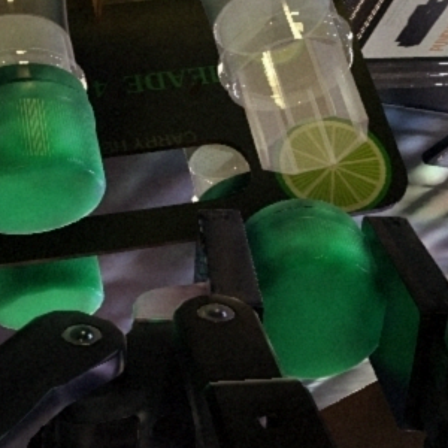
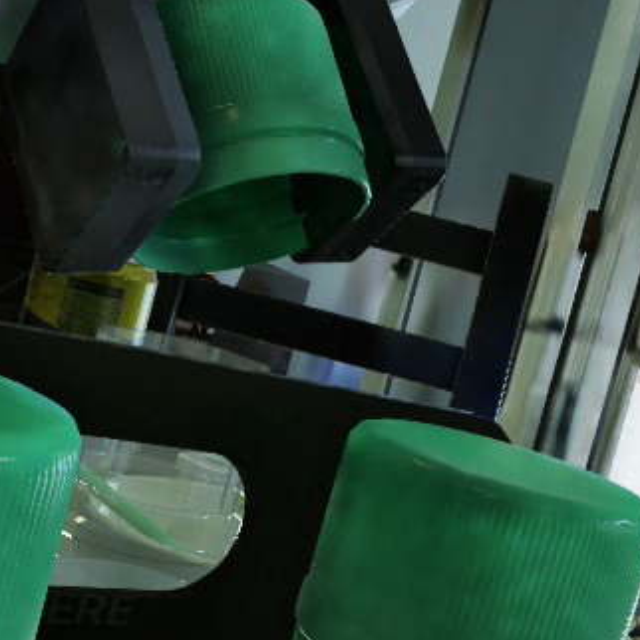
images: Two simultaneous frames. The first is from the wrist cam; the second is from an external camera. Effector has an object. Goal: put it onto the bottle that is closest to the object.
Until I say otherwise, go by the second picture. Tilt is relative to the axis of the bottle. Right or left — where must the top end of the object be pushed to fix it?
It must be pushed to the right.
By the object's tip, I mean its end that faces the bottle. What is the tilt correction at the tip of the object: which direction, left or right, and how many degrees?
Left, 27°
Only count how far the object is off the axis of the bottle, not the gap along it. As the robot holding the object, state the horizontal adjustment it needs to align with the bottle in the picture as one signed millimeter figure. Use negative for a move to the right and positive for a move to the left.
+3.3 mm
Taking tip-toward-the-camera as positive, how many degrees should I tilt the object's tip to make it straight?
-24 degrees
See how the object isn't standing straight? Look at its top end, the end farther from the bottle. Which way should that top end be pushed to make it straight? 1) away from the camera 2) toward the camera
2
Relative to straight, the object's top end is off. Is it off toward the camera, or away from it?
away
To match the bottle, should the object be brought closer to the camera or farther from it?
Farther
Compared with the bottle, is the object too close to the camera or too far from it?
Too close
